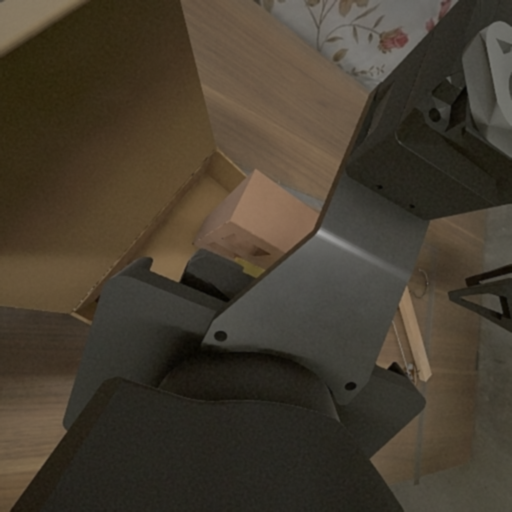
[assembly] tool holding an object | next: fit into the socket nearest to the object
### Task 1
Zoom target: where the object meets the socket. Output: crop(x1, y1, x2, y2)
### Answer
crop(170, 170, 360, 360)
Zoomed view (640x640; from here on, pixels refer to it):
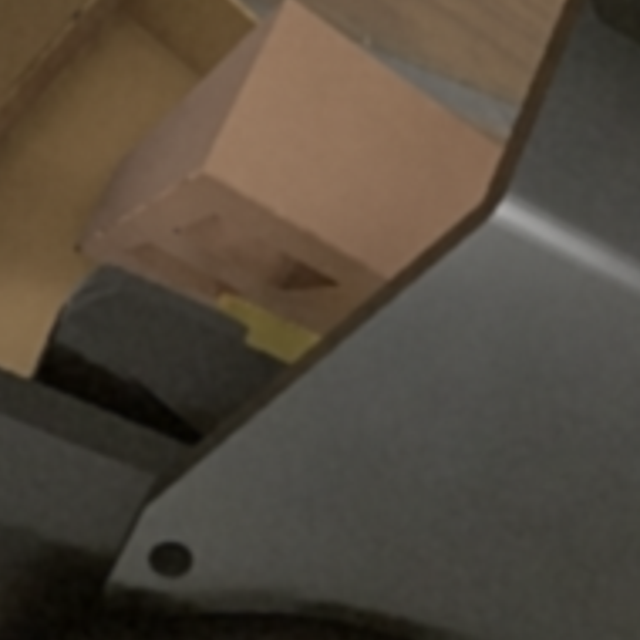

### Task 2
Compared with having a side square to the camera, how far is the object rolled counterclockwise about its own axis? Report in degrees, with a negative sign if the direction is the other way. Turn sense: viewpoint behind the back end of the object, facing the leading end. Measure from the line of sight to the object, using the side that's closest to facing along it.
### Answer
-11

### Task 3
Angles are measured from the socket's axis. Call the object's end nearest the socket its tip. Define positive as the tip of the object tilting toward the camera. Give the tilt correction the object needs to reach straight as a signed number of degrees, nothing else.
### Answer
-11

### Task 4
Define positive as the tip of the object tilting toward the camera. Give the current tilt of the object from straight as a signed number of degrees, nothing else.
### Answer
11

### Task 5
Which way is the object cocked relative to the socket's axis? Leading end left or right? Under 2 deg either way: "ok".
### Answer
ok

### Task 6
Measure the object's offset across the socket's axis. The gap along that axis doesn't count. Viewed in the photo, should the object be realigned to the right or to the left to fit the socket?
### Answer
Left

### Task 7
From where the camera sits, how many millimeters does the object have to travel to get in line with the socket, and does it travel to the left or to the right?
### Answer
13.6 mm, to the left

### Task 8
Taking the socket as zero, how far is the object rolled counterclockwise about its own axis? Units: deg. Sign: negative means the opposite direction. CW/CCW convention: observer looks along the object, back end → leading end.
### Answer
11

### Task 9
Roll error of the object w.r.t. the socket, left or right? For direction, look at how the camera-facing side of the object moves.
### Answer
left

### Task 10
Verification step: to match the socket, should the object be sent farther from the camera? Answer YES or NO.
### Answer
YES

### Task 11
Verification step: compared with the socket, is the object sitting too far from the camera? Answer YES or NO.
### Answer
NO

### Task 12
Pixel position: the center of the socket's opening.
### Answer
[252, 256]

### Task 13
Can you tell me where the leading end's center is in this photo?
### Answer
[289, 323]

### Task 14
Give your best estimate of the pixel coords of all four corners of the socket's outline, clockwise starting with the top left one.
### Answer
[172, 231], [215, 212], [342, 285], [282, 291]

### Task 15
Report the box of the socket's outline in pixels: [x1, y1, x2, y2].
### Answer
[172, 212, 342, 291]

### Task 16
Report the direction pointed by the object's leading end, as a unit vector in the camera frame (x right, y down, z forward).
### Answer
[0.42, -0.91, 0.03]

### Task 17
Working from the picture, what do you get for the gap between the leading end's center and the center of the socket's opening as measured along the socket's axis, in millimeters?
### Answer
12.9

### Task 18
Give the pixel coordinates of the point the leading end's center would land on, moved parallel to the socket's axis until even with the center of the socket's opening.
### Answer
[312, 269]
